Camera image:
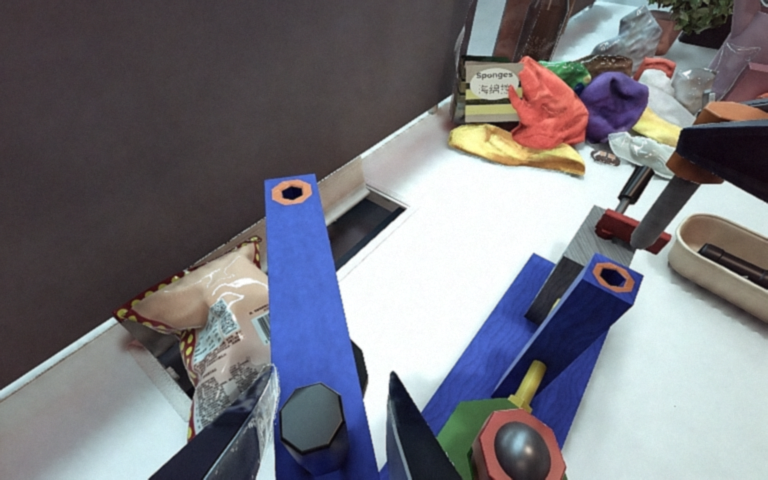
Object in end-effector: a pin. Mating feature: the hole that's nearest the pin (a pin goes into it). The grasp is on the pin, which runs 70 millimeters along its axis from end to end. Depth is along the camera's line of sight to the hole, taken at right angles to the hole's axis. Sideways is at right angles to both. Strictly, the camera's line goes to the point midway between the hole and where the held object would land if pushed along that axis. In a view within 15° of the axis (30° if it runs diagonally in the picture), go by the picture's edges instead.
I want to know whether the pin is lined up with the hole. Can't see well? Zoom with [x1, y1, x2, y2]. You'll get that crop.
[570, 170, 720, 320]
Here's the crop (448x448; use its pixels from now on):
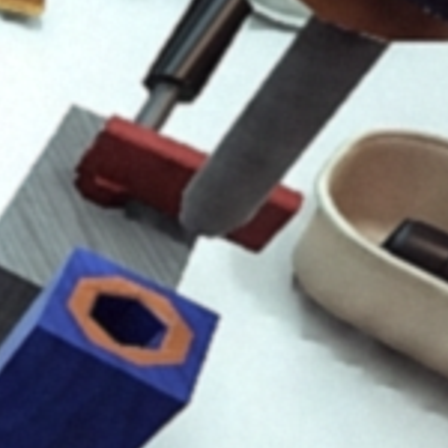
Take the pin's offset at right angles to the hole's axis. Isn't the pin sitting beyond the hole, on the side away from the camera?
Yes
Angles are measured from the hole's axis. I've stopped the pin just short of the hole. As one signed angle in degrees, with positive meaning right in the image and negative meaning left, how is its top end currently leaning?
-2.9°
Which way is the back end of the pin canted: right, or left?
It's canted left.
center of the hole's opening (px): (129, 319)
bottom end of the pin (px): (200, 225)
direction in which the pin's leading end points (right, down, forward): [0.00, 0.72, 0.70]
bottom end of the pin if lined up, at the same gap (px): (196, 243)
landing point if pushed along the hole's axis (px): (134, 301)
